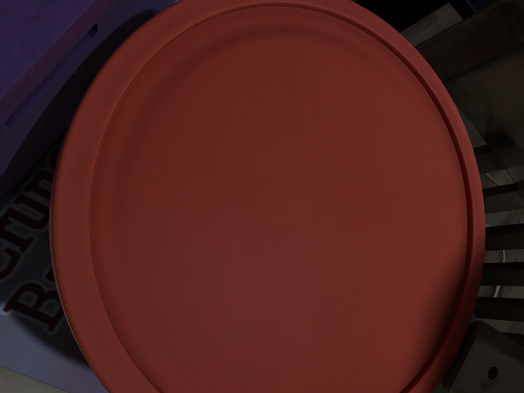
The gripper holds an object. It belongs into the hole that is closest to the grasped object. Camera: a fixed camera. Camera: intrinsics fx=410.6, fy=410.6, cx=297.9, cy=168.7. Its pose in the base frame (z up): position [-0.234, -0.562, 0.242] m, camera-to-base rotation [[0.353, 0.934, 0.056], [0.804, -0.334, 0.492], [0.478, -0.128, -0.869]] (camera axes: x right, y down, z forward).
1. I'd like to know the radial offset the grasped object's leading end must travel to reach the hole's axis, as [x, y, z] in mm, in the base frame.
[-0.2, 0.3, 0.0]
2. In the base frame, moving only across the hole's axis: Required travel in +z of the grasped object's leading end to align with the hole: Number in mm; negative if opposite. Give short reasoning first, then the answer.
Move down in the image ≈ -0.3 mm, along [0.56, -0.79, -0.25]
Move away from the camera ≈ 0.1 mm, along [-0.14, 0.20, -0.97]
z: -0.3 × -0.25 + 0.1 × -0.97 = 0.0 mm
Answer: 0.0
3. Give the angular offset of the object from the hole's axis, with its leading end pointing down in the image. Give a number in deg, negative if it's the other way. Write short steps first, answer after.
Leading end at [460, 354]
30 mm back along its center line: [507, 380]
If it were straight, that would be at [505, 385]
The difference has a component of 4.9 px up in the image
At about 2.45 px/mm, that's 4.9 / 2.45 = 2.0 mm
Its back end leans asin(2.0 / 30) = 4° that way, so its leading end points down in the image
Answer: 4
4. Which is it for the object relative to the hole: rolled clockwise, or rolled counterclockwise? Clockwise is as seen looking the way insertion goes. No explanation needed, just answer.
counterclockwise
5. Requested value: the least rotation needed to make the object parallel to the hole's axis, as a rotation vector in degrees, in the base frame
[0, 1, -4]
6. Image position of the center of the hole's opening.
[54, 74]
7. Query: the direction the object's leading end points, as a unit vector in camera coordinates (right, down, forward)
[-0.78, -0.52, -0.34]
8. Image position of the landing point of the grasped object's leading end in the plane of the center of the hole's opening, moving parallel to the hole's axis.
[53, 75]
